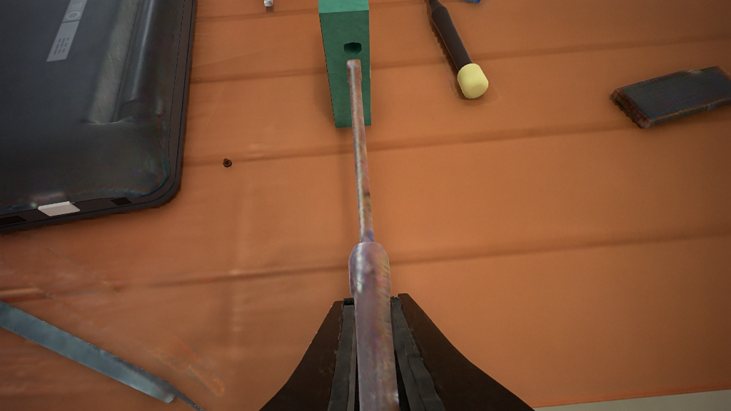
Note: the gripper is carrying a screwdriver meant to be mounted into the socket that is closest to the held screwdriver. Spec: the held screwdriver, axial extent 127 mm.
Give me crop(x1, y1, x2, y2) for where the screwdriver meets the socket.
crop(290, 10, 420, 140)
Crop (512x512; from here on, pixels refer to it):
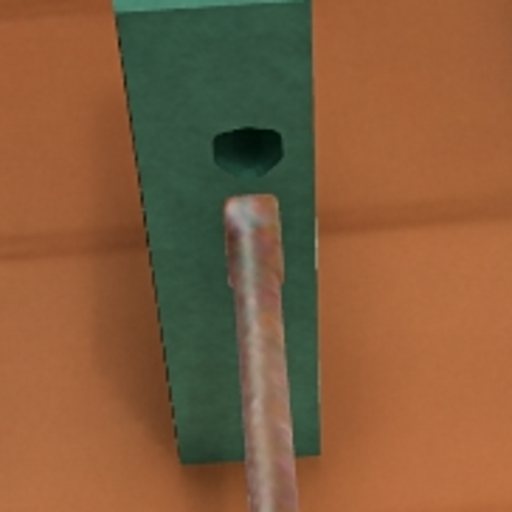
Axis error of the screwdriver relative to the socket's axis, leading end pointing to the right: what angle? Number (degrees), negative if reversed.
-0.1
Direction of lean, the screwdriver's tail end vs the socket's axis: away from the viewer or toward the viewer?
Away
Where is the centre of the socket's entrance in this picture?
[248, 154]
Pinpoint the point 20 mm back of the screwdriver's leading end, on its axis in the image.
[263, 366]
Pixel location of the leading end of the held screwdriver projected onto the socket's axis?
[252, 218]
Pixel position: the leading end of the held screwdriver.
[250, 202]
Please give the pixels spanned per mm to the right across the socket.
10.0
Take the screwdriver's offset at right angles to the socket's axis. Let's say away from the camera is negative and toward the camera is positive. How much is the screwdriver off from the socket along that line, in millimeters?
+1.8 mm
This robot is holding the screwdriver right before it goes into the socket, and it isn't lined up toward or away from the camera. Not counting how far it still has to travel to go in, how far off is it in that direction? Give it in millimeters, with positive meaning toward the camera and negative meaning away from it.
+1.8 mm
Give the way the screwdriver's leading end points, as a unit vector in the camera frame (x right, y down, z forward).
[-0.07, -0.90, 0.42]
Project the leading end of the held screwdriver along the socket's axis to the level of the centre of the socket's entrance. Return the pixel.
[245, 138]
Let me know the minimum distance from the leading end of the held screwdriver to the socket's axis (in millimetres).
1.8 mm
